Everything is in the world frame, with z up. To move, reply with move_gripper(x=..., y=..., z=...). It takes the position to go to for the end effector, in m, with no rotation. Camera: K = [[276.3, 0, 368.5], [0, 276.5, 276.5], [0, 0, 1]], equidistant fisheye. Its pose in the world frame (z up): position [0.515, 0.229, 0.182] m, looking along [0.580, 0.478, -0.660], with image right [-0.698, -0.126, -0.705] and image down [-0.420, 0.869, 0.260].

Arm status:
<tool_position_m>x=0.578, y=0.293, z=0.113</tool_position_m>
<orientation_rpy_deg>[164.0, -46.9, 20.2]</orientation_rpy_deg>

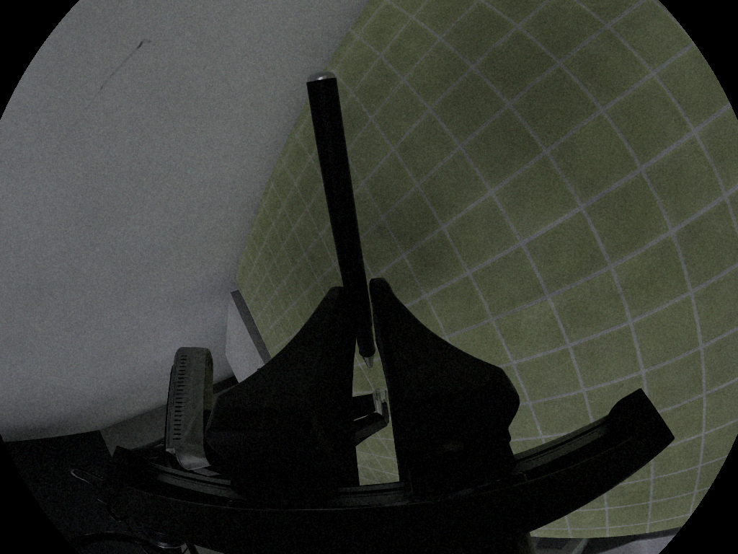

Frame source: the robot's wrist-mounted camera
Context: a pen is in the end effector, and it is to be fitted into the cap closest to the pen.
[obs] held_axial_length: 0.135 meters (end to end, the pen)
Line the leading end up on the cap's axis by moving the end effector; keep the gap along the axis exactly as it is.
move_gripper(x=0.576, y=0.292, z=0.111)
